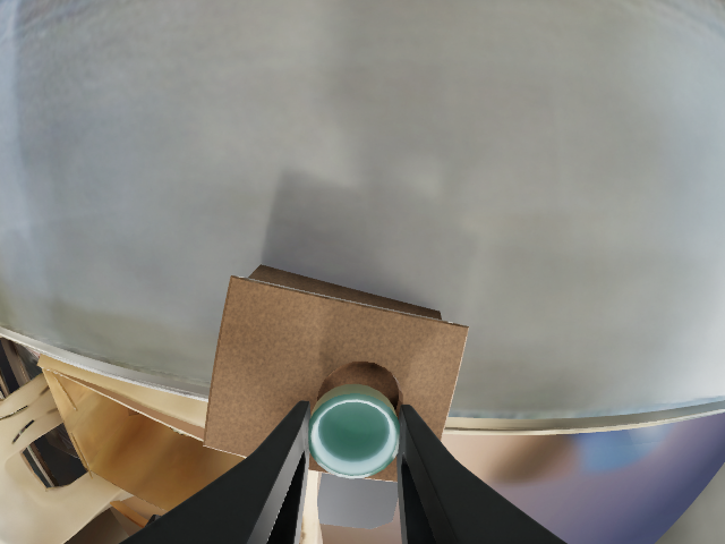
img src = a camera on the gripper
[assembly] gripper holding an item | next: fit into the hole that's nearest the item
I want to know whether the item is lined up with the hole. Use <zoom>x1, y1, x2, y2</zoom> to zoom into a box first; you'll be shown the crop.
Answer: <zoom>250, 330, 450, 530</zoom>
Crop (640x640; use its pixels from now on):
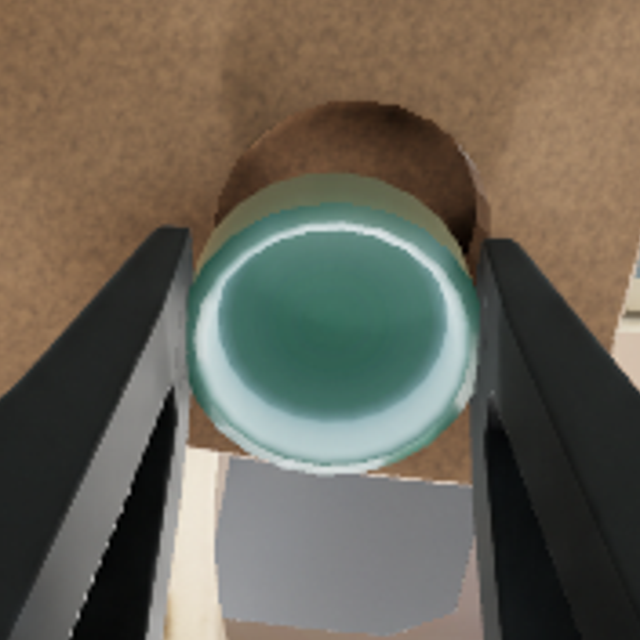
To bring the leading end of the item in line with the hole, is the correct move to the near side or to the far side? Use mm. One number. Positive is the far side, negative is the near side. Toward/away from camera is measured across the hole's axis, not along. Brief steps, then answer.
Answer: Leading end at (331,303), hole at (354,234)
Gap along the axis ≈ 8.7 mm
Pushed straight in, it lands at (324,275)
Its miss has a component of 29.8 px to the far side
Scale that way ≈ 8.64 px/mm
Offset = 29.8 / 8.64 = 3.4 mm
Final answer: -3.4
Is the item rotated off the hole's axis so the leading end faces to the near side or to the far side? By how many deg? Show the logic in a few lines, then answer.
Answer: Leading end at (331,303)
10 mm back along its center line: (332,341)
If it were straight, that would be at (342,341)
The difference has a component of 2.6 px to the near side
At about 9.68 px/mm, that's 2.6 / 9.68 = 0.3 mm
Its tail end leans asin(0.3 / 10) = 2° that way, so its leading end points to the far side
Final answer: far side, 2 deg
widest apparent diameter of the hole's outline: 279 px
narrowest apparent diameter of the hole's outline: 257 px
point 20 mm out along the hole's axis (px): (379,299)
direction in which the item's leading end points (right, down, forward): [-0.03, 0.05, 1.00]
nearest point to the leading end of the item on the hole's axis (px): (364,260)
